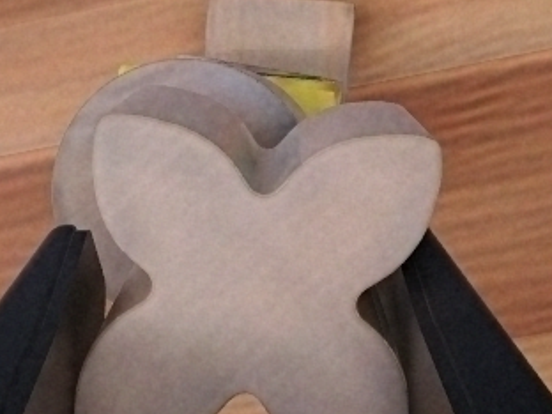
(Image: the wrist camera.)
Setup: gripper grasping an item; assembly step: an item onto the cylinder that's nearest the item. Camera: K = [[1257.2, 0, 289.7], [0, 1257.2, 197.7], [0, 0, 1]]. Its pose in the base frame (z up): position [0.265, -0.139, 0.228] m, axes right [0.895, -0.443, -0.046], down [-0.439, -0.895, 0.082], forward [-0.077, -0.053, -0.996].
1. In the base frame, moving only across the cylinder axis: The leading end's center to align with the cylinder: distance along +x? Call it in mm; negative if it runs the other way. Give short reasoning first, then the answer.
Move right ≈ -9.2 mm, along [0.90, -0.44, 0.00]
Move toward the bottom of the picture ≈ -1.5 mm, along [-0.44, -0.90, 0.00]
x: -9.2 × 0.9 + -1.5 × -0.44 = -7.6 mm
Answer: -7.6

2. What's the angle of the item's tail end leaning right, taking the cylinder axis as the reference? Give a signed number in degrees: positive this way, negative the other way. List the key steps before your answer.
Leading end at [259, 228]
20 mm back along its center line: [255, 281]
If it were straight, that would be at [240, 257]
The difference has a component of 14.6 px right
At about 13.68 px/mm, that's 14.6 / 13.68 = 1.1 mm
Its tail end leans asin(1.1 / 20) = 3° that way, so its leading end points left
Answer: 3

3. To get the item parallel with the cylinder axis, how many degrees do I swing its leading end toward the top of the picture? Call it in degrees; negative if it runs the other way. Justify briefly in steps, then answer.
Leading end at [259, 228]
20 mm back along its center line: [255, 281]
If it were straight, that would be at [240, 257]
The difference has a component of 24.3 px toward the bottom of the picture
At about 13.61 px/mm, that's 24.3 / 13.61 = 1.8 mm
Its tail end leans asin(1.8 / 20) = 5° that way, so its leading end points toward the top of the picture
Answer: -5

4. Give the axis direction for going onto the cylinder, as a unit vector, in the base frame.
[0.00, 0.00, -1.00]

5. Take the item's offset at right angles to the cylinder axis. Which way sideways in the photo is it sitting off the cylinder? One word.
right

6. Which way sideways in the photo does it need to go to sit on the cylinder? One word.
left

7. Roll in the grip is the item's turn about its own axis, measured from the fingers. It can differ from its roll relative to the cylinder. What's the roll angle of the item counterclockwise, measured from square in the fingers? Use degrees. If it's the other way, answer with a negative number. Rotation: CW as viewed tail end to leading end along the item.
-5

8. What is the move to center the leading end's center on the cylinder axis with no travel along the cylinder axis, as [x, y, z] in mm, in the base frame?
[-7.6, 5.5, 0.0]

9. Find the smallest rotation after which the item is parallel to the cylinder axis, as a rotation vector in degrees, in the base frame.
[-6, 0, 0]

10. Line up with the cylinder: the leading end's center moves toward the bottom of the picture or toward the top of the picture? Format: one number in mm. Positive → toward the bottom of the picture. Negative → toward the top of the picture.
-1.5

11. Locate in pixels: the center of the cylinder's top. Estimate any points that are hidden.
[184, 193]

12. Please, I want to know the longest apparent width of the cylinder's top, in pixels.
271

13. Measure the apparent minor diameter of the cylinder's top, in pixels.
266

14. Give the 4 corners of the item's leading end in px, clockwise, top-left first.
[128, 82], [410, 102], [386, 368], [114, 349]

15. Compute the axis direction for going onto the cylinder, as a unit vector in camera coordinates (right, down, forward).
[0.05, -0.08, 1.00]

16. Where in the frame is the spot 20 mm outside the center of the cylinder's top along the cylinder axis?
[154, 211]

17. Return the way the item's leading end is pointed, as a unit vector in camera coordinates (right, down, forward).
[-0.01, -0.17, 0.99]

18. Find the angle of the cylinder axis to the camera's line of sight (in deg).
9

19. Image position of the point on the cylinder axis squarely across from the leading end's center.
[156, 210]

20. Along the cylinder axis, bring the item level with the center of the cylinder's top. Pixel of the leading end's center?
[272, 208]
